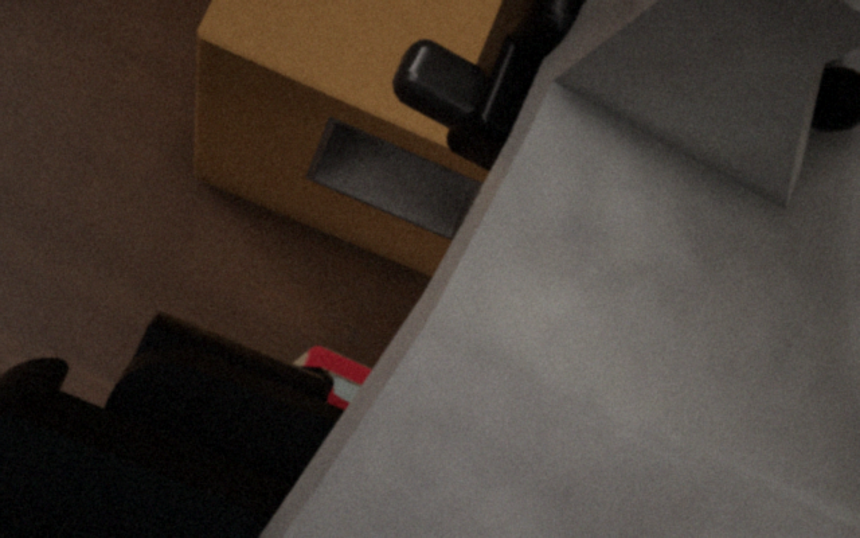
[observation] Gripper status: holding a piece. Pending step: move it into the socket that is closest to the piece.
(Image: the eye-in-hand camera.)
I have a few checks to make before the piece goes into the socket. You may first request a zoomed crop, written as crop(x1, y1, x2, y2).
crop(230, 100, 650, 520)
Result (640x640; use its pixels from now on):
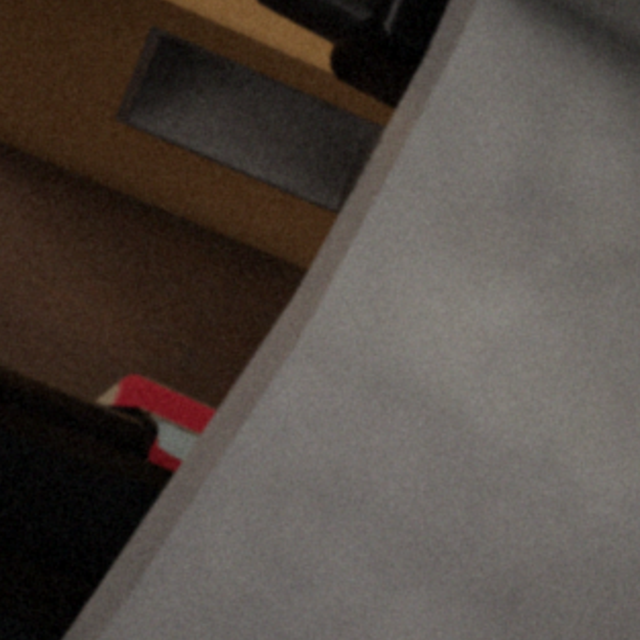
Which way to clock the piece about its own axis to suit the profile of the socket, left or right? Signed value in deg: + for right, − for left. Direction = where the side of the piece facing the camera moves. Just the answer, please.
-5
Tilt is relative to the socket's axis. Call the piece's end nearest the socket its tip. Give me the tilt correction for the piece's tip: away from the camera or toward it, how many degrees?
Toward the camera, 8°
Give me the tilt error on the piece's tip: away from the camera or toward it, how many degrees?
Away from the camera, 8°
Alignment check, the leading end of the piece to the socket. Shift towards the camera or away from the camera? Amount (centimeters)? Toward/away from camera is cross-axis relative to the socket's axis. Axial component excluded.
towards, 1.90 cm
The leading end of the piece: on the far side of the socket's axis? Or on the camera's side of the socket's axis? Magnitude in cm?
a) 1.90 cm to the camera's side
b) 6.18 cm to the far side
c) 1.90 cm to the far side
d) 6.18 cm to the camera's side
c
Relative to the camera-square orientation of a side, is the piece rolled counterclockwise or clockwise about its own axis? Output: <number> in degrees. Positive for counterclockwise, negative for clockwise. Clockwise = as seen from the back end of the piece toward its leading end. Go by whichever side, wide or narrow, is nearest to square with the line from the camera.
-13
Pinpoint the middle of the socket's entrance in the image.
[257, 131]
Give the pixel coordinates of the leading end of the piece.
[197, 438]
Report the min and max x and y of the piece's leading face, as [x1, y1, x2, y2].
[70, 367, 339, 497]
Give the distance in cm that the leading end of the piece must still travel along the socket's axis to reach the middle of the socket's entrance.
3.66 cm
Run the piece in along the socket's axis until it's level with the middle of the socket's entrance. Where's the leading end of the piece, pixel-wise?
[287, 195]
